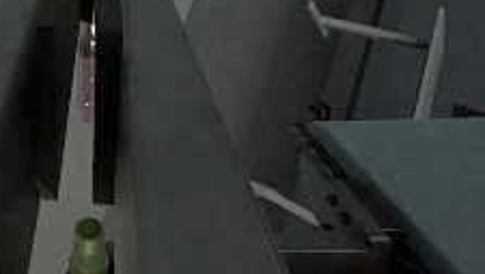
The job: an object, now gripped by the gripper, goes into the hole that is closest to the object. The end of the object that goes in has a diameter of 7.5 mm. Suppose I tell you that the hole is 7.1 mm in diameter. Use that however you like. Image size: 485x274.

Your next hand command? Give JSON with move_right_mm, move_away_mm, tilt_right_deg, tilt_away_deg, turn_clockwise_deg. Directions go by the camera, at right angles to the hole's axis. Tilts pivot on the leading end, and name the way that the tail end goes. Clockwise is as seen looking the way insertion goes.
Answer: {"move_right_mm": -0.1, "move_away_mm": -1.6, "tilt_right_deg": -1, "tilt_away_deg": 9, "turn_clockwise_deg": 0}
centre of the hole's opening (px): (89, 228)
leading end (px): (90, 116)
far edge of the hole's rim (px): (89, 218)
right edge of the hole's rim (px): (102, 228)
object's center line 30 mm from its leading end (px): (92, 14)
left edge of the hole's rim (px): (75, 228)
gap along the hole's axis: 32.4 mm
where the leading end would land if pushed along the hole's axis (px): (89, 223)
